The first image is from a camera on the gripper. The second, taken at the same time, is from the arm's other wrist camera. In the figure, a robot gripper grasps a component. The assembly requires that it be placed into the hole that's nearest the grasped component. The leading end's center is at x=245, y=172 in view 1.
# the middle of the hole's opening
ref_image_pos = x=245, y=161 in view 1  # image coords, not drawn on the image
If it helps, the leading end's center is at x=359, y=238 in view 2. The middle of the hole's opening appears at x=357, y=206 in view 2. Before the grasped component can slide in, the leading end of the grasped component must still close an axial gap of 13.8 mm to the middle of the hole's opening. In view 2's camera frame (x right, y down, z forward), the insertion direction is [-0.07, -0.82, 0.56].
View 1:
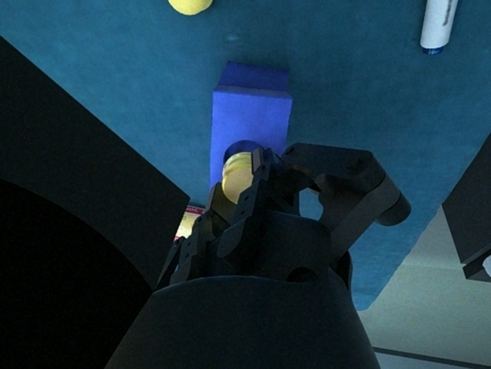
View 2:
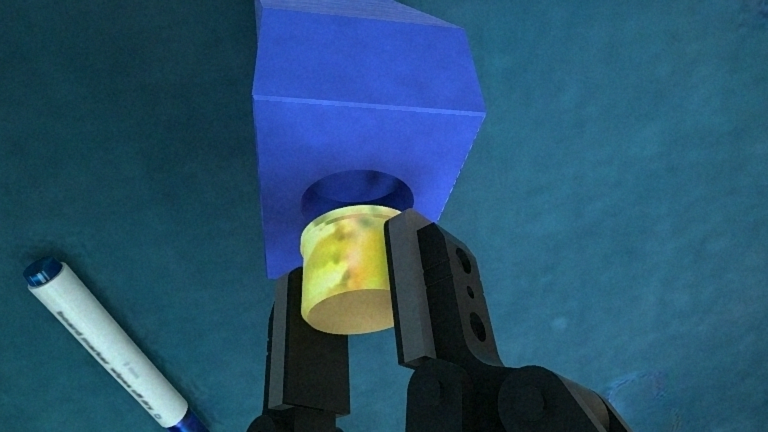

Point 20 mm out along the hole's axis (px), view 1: x=245, y=171
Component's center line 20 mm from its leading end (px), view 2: x=363, y=303
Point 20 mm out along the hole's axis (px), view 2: x=359, y=263
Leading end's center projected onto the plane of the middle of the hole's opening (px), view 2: x=358, y=198
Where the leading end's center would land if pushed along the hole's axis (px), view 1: x=245, y=165
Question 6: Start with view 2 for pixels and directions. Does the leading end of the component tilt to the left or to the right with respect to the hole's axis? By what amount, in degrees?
Left, 1 deg
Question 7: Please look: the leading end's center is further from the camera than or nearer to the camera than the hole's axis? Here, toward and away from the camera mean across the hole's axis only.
Nearer
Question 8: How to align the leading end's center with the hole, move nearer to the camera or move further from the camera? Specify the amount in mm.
Further, 3.7 mm
